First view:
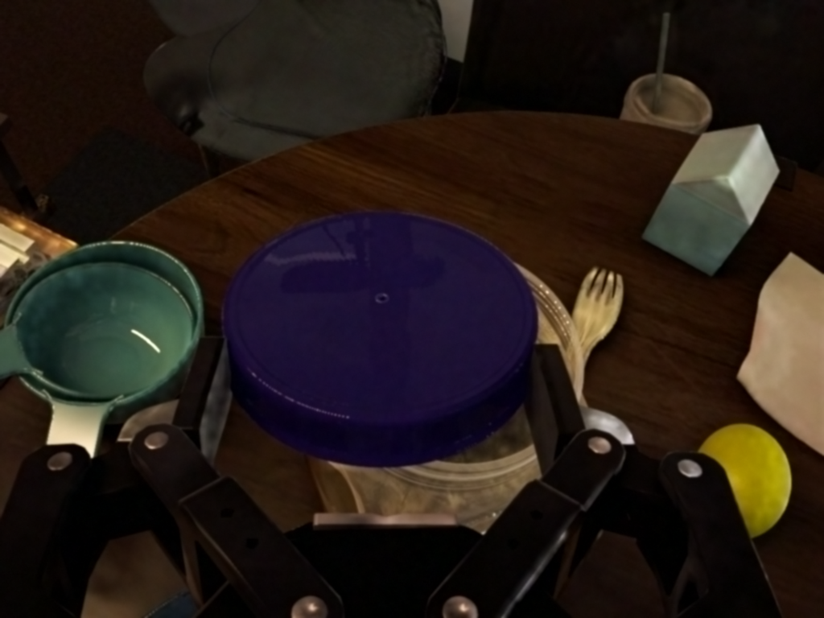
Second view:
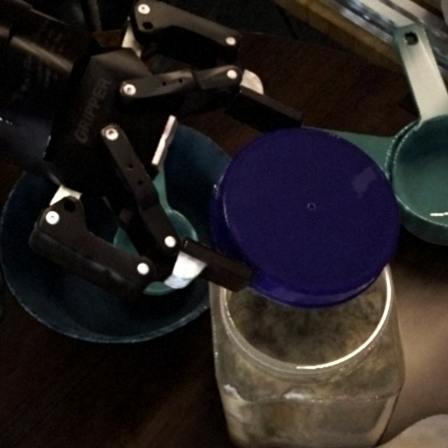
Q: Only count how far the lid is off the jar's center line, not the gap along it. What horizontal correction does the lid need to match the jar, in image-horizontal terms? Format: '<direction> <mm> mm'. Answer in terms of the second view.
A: right 3.1 mm

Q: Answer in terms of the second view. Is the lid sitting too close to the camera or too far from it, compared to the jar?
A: Too far

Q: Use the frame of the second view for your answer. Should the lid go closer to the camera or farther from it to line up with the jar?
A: Closer

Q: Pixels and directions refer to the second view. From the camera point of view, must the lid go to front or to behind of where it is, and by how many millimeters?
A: To front, 27.9 mm

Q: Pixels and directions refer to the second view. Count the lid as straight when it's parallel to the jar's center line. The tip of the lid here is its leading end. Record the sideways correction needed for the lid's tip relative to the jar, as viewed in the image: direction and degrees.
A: Right, 17°

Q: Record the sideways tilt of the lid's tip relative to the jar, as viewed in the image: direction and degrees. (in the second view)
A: Left, 17°

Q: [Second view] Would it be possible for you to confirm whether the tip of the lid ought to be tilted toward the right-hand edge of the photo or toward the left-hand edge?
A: It ought to be tilted toward the right-hand edge.

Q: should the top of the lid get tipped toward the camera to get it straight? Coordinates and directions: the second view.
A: no

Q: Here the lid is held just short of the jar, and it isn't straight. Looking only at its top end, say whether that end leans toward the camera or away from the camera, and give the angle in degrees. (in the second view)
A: Toward the camera, 2°
